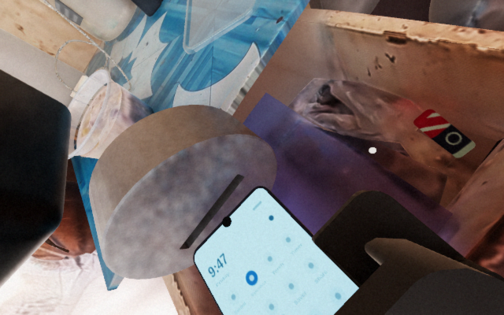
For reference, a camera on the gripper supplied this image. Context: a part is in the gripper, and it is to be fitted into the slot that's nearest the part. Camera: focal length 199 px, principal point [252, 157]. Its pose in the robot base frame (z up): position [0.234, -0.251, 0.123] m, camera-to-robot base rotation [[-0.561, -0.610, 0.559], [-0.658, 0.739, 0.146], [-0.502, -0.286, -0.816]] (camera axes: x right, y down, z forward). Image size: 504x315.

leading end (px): [226, 218]
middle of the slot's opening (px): [211, 213]
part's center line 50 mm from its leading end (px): [274, 282]
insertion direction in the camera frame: [-0.61, -0.55, 0.57]
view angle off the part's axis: 67 deg
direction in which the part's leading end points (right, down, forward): [-0.62, -0.59, 0.51]
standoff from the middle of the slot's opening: 12 mm
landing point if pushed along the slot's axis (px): [218, 206]
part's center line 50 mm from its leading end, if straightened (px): [274, 282]
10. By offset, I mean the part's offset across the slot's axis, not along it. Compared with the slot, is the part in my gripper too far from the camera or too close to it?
It's too close to the camera.
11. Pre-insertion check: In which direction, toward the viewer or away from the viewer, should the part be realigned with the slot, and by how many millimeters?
Away from the viewer, 2 mm
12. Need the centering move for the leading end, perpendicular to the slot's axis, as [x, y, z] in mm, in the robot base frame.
[-0.5, 6.6, 1.0]
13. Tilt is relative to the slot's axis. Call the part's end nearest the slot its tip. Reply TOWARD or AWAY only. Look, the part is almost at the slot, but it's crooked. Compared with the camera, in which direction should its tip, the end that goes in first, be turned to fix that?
AWAY
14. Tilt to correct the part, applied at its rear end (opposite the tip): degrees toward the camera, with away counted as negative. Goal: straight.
4°
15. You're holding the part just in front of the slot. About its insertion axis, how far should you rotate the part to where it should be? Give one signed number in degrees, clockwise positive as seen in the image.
-8°
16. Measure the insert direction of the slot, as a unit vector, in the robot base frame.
[1.00, 0.08, 0.00]
